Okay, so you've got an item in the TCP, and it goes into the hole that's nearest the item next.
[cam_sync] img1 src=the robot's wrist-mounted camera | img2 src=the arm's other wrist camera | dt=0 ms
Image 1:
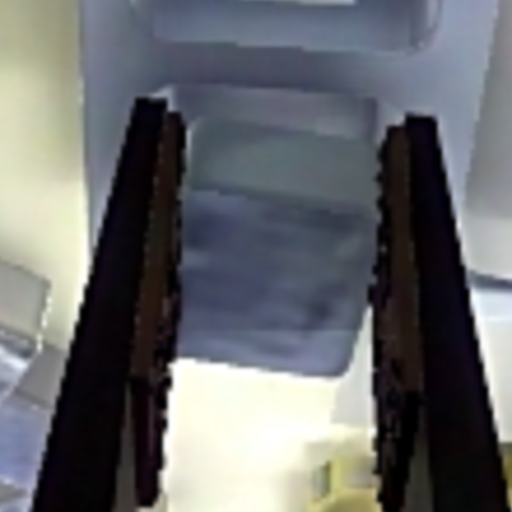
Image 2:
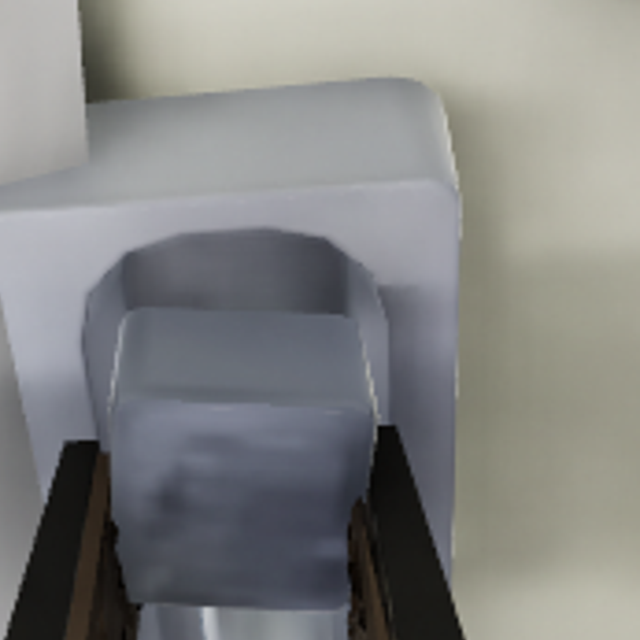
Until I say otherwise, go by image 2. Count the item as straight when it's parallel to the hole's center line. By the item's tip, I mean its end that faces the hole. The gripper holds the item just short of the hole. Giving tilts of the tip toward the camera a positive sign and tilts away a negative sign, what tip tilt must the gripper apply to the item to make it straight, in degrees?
-4°
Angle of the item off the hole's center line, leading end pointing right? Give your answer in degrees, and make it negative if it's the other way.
0
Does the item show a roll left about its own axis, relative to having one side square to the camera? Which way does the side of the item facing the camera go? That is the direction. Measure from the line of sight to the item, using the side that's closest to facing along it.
no
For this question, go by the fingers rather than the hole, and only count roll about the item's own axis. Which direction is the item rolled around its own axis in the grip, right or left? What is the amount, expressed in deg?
right, 7 degrees
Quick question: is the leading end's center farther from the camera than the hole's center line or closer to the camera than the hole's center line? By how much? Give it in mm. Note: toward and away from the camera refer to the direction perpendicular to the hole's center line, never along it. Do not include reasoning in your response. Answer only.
0 mm
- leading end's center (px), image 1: (272, 209)
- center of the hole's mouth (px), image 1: (270, 188)
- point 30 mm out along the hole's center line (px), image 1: (261, 346)
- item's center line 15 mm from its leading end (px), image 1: (269, 281)
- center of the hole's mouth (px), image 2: (238, 386)
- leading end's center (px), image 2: (234, 409)
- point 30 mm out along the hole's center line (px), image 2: (242, 564)
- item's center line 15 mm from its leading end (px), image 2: (236, 500)
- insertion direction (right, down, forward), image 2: [0.07, -0.46, 0.89]
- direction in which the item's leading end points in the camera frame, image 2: [0.06, -0.51, 0.86]
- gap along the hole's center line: 5 mm
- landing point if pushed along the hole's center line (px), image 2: (234, 387)
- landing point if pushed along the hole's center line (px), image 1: (273, 188)
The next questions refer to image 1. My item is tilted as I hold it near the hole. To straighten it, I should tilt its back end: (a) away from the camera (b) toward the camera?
a
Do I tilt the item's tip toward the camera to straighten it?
Yes.
